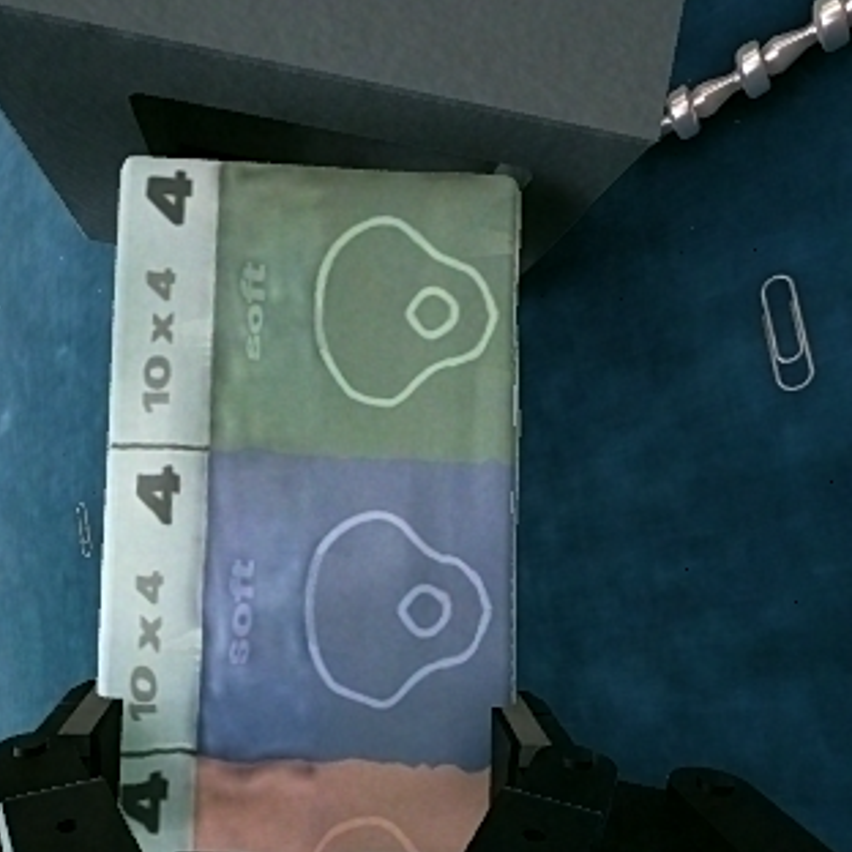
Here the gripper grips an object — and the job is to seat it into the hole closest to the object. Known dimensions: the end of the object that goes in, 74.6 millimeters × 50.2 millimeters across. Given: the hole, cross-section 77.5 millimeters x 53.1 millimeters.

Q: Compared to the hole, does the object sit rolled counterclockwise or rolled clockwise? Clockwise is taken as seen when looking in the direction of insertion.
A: counterclockwise

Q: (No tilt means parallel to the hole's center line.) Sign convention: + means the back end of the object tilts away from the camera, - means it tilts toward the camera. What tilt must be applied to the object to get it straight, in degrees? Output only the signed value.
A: +9

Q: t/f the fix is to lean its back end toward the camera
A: false

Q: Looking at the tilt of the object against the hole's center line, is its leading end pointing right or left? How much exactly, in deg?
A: left, 6°

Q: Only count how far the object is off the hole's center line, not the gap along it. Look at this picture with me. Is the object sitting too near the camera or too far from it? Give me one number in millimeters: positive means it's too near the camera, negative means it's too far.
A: +4.9 mm

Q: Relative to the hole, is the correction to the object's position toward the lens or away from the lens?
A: Away from the lens
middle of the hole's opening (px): (326, 193)
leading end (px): (320, 230)
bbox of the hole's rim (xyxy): [125, 88, 537, 266]
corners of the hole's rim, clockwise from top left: (125, 88), (537, 170), (465, 266), (168, 211)
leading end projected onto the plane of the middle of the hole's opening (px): (326, 183)
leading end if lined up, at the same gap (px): (320, 239)
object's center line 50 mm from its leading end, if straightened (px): (288, 462)
